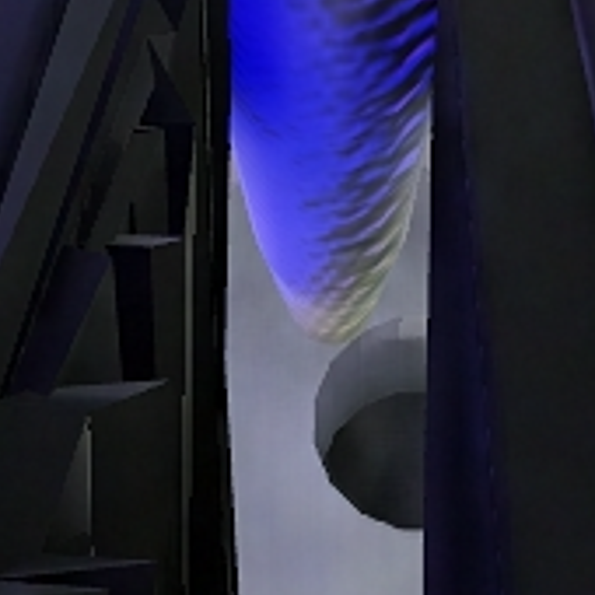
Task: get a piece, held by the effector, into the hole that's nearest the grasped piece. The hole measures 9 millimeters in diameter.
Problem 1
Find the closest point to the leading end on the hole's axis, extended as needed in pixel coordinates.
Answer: [424, 403]
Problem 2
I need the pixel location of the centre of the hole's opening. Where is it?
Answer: [422, 421]
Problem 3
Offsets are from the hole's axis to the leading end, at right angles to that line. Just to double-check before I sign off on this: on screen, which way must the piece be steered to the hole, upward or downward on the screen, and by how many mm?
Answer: Downward, 4 mm
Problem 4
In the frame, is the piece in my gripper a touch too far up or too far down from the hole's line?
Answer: up
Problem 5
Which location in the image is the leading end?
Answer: [332, 311]
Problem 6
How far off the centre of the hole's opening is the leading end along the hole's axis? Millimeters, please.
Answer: Unclear from nearly end-on: probably 0 to 6 mm. A side view would help.
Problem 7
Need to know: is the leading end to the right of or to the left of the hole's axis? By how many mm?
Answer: 4 mm left
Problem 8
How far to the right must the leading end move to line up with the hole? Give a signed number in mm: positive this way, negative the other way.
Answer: 4
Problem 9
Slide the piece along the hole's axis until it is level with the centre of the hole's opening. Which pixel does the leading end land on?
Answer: [333, 333]
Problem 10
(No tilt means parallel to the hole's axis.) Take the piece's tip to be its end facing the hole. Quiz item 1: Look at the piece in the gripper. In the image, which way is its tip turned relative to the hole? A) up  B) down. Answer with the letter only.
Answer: B
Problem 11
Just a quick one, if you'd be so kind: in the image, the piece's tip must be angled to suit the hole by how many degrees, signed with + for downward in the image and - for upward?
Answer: -7.6°
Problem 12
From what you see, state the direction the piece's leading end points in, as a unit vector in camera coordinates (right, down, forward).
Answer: [-0.03, 0.39, 0.92]
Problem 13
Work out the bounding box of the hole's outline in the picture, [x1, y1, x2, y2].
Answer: [313, 315, 531, 530]
